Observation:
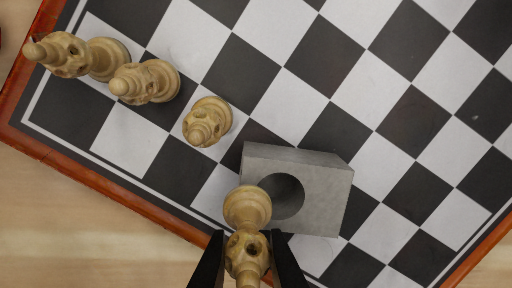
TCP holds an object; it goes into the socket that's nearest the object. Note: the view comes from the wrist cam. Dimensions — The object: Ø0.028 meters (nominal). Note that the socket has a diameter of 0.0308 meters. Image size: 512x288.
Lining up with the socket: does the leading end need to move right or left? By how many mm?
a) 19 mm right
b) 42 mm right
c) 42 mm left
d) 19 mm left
a
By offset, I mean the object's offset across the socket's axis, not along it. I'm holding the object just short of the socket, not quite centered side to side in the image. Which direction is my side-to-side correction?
Rightward.
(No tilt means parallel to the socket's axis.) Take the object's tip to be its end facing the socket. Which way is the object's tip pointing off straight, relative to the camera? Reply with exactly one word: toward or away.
toward
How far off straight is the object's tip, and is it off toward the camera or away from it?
5°, toward the camera
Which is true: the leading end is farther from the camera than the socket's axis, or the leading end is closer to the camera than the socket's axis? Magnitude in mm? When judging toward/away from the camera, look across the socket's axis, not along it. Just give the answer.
0 mm
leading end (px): (247, 204)
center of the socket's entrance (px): (279, 196)
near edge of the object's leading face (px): (244, 183)
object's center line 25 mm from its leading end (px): (247, 231)
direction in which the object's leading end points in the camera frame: [-0.02, -0.33, 0.95]
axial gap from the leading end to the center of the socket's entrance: 4 mm
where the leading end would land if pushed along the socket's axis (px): (247, 201)
